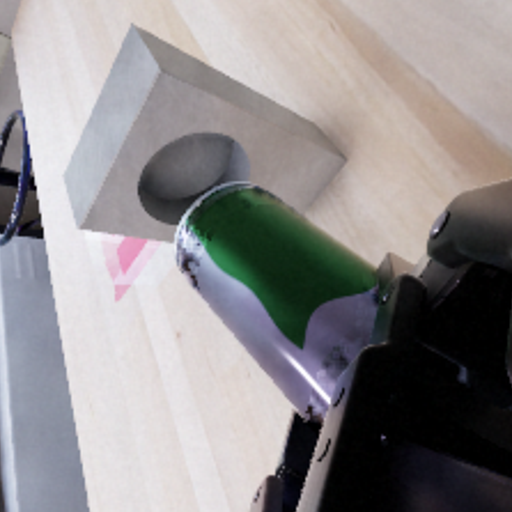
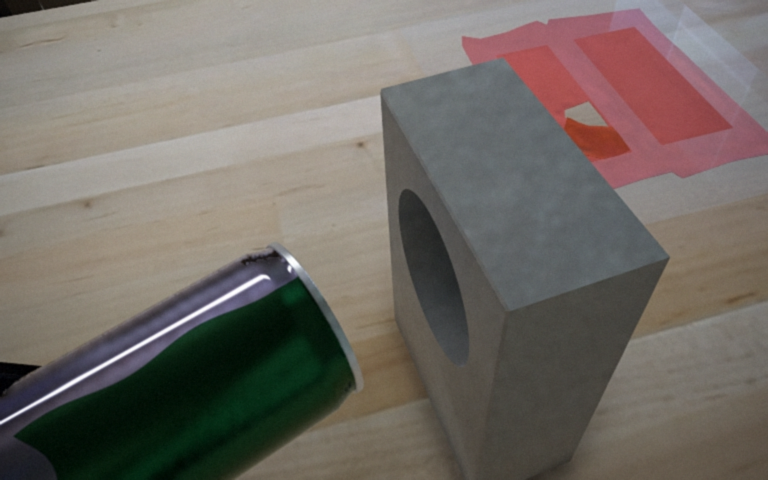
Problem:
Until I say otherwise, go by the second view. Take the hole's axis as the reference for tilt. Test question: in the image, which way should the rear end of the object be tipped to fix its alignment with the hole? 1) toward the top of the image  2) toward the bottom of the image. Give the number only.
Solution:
1
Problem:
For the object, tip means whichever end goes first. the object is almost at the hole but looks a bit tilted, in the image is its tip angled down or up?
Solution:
its tip is angled up.
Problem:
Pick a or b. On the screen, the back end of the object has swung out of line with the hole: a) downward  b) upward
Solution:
a
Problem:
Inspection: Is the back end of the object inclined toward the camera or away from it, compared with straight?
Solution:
The back end is inclined 7° toward the camera.
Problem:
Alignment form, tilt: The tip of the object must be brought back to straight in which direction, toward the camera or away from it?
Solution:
The tip must be brought back 7° toward the camera.
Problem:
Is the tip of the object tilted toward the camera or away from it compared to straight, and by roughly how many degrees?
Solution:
Away from the camera, 7°
